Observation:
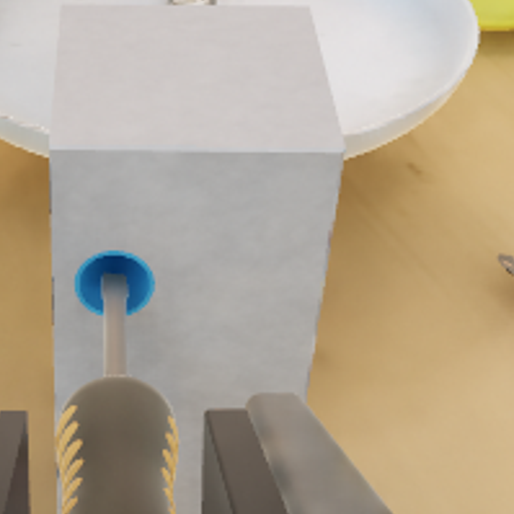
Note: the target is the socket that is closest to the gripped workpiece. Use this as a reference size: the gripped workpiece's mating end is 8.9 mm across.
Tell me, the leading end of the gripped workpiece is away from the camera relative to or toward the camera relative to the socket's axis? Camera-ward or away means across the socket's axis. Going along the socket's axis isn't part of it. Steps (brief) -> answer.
Leading end at (114,276), socket at (114,284)
Gap along the axis ≈ 0.8 mm
Pushed straight in, it lands at (114,272)
Its miss has a component of 12.0 px toward the camera
Scale that way ≈ 6.11 px/mm
Offset = 12.0 / 6.11 = 2.0 mm
Answer: Toward
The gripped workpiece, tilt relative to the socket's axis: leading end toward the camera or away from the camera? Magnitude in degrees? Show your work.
If it were straight, the gripped workpiece would be seen about 34° from end-on
It's seen about 23° from end-on
Its rear end leans 34 - 23 = 11° toward the camera, so its leading end points away from the camera
Answer: Away, 11 deg
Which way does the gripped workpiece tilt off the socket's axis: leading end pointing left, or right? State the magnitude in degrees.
Left, 1 deg
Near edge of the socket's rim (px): (114,254)
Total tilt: 12 deg
